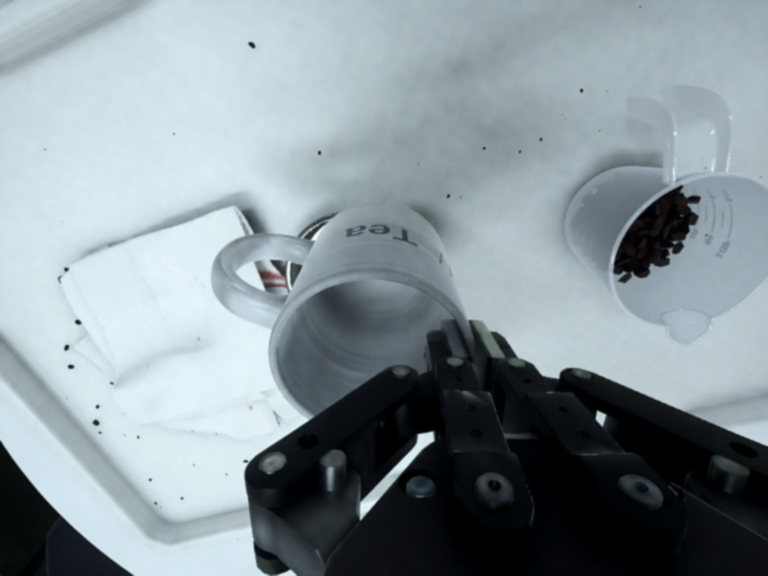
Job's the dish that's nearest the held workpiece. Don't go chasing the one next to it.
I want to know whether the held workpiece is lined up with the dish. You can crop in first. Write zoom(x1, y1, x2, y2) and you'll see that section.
zoom(190, 110, 520, 440)
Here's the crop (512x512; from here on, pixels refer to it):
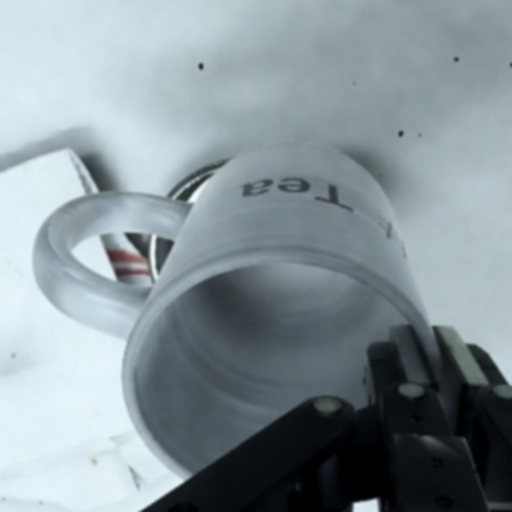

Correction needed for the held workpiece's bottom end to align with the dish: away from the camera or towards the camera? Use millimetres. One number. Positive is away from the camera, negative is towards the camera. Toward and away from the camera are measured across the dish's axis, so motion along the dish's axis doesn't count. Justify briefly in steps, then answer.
Leading end at (292, 243), dish at (255, 265)
Gap along the axis ≈ 25.9 mm
Pushed straight in, it lands at (295, 221)
Its miss has a component of 51.1 px towards the camera
Scale that way ≈ 2.1 px/mm
Offset = 51.1 / 2.1 = 24.3 mm
Answer: 24.3

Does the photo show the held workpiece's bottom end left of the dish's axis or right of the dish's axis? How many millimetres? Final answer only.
13.3 mm right

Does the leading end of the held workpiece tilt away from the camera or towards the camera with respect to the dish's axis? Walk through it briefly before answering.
If it were straight, the held workpiece would be seen about 22° from end-on
It's seen about 24° from end-on
Its tail end leans 24 - 22 = 2° away from the camera, so its leading end points towards the camera
Answer: towards

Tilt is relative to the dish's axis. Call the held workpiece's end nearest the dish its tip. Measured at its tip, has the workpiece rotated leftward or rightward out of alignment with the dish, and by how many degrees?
Leftward, 2°

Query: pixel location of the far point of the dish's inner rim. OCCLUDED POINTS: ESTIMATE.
(240, 349)

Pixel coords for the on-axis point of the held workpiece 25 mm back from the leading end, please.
(290, 272)

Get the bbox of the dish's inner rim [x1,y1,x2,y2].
[156, 166, 354, 351]

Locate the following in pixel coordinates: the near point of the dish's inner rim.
(274, 168)

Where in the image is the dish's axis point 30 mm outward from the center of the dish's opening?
(248, 295)

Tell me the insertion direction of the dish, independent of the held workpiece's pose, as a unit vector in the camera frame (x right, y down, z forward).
[0.03, -0.42, 0.91]

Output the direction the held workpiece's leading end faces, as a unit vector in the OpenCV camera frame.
[0.02, -0.46, 0.89]

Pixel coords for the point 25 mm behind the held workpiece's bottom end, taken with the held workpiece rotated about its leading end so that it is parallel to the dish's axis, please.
(289, 269)
